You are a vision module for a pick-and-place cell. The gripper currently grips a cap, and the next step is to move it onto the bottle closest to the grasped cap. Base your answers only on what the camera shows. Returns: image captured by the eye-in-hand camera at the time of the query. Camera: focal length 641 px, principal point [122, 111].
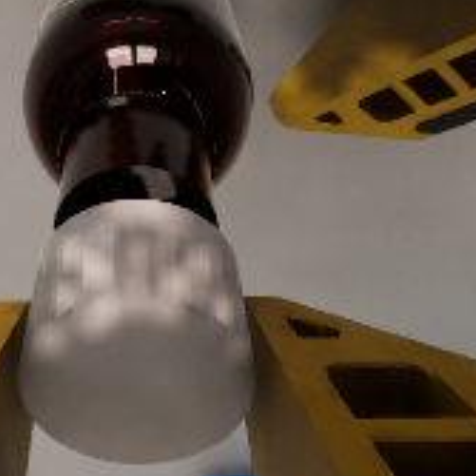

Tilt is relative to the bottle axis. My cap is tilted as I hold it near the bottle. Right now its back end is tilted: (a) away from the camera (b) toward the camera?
b

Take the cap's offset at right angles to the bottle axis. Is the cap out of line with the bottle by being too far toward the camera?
No
